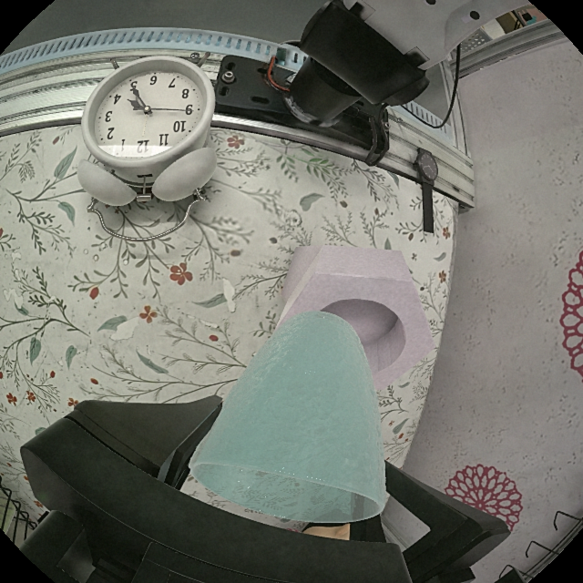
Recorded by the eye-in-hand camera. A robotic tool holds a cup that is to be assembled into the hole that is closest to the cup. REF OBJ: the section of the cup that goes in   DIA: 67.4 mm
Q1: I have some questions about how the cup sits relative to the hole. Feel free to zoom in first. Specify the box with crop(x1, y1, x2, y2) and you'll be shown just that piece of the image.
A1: crop(190, 250, 510, 570)
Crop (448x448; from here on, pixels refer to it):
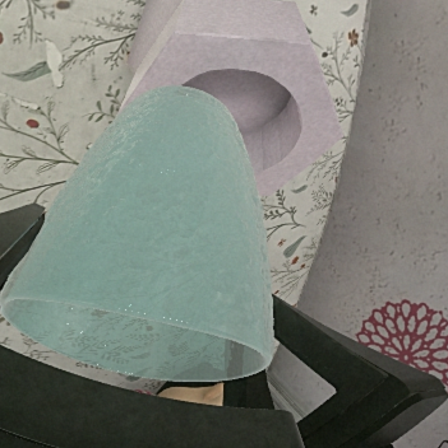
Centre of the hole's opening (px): (231, 129)
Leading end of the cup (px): (179, 132)
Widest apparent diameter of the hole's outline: 141 px
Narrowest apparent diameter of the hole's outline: 107 px
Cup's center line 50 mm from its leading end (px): (160, 222)
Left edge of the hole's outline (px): (161, 120)
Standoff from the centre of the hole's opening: 13.8 mm
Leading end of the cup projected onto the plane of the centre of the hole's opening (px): (183, 113)

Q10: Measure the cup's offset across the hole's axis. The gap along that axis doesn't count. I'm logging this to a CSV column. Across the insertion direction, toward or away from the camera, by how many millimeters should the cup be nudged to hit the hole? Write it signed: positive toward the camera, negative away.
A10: -6.5

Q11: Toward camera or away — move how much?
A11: 6.5 mm away from the camera.

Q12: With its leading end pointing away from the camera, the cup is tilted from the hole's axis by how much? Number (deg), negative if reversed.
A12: 1.2

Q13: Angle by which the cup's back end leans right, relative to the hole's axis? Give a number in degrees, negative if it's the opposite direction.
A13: 1.0

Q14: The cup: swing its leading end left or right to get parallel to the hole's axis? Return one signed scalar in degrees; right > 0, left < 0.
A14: 1.0
